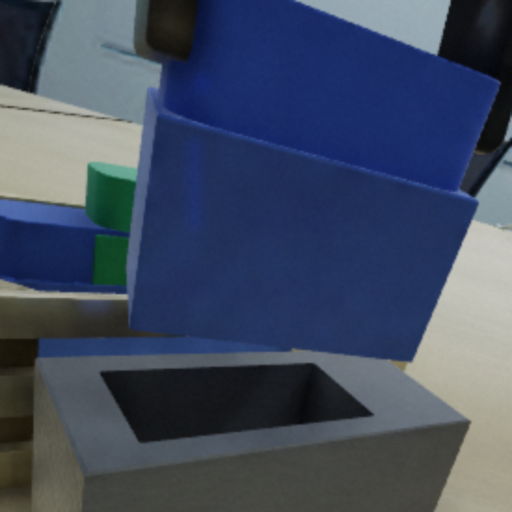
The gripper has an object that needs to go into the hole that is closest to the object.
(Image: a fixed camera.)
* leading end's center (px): [270, 314]
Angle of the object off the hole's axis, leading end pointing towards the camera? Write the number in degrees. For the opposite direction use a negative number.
-4
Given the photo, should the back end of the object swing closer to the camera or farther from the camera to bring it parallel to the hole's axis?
farther
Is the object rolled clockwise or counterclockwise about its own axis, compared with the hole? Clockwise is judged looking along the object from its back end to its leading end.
clockwise
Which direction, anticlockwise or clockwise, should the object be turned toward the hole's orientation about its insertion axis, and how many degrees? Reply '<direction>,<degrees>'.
anticlockwise,15
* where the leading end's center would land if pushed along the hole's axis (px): [251, 405]
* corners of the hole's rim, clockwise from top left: [98, 371], [314, 362], [375, 415], [139, 443]
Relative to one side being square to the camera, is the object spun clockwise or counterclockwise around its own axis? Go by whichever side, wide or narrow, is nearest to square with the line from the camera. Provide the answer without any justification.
counterclockwise
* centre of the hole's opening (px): [244, 394]
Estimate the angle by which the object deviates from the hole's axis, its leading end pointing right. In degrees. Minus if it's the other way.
-3
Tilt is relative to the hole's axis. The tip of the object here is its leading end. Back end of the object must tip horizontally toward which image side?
Left
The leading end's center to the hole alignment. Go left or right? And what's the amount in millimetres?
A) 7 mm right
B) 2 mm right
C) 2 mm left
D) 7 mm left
C
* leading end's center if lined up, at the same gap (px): [263, 306]
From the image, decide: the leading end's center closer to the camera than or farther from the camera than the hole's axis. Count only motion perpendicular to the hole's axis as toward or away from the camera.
closer
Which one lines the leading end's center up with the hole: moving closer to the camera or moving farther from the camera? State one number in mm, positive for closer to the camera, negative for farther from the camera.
-5
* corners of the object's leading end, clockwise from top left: [125, 265], [367, 304], [413, 362], [129, 329]
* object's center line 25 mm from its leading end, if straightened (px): [294, 204]
